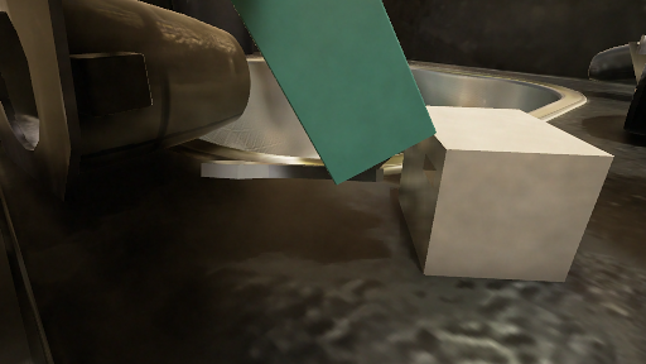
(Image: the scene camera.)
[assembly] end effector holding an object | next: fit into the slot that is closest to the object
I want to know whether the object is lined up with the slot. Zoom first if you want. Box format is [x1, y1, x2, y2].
[190, 30, 500, 340]
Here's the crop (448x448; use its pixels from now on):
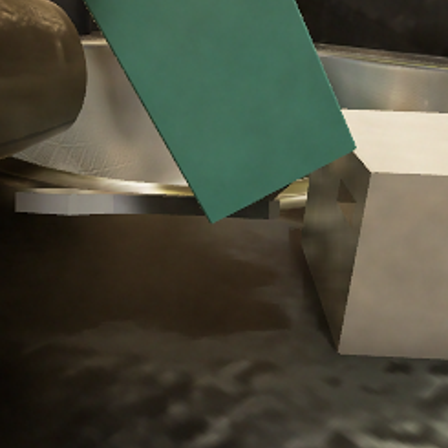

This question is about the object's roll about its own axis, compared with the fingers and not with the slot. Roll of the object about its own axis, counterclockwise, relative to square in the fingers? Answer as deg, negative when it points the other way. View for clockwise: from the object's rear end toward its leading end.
13

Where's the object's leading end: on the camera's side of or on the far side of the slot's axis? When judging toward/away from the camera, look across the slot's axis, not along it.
Camera's side

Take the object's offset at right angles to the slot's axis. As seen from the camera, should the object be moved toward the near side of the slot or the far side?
far

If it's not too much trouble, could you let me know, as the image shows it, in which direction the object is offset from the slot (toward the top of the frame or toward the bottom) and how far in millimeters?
Toward the bottom of the frame, 2 mm

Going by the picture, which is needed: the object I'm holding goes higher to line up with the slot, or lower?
higher

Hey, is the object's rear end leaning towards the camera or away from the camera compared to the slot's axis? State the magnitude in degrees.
0 degrees

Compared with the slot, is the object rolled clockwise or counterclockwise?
Counterclockwise

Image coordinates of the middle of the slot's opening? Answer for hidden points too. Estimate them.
(345, 201)

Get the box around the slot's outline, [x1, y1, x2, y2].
[336, 177, 356, 227]

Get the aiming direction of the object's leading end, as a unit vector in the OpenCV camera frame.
[1.00, 0.04, -0.02]

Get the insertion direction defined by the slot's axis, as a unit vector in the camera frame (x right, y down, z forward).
[1.00, 0.04, -0.02]

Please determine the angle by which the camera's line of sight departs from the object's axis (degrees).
82

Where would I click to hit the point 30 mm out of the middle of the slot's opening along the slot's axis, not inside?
(178, 194)

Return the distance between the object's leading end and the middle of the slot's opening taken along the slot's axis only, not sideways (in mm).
13

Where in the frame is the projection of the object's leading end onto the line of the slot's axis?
(274, 198)

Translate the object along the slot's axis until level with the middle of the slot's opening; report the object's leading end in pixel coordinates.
(354, 211)
